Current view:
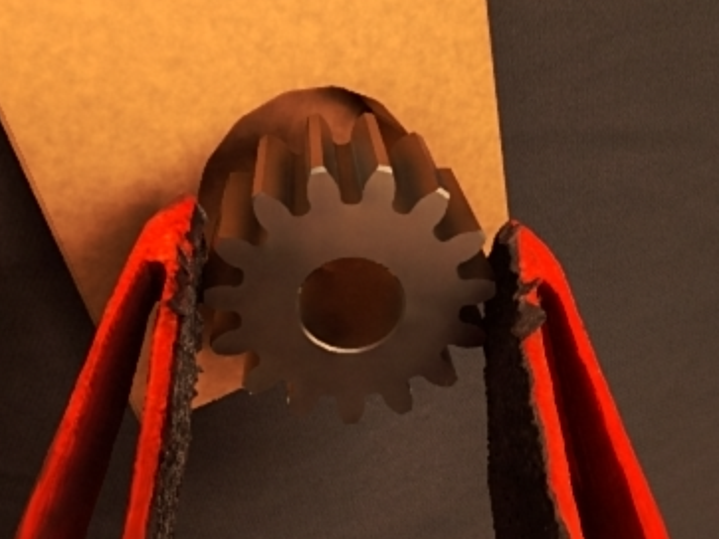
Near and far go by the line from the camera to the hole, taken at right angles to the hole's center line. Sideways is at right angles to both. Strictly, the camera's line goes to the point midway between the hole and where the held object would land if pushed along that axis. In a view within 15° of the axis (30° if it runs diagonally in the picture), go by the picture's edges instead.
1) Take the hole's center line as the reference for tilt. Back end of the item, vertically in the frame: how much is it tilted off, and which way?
15°, down

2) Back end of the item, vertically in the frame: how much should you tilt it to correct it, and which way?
15°, up

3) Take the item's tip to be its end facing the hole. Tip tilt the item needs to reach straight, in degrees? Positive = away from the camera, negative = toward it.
-14°

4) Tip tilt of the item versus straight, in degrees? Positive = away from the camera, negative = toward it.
+14°
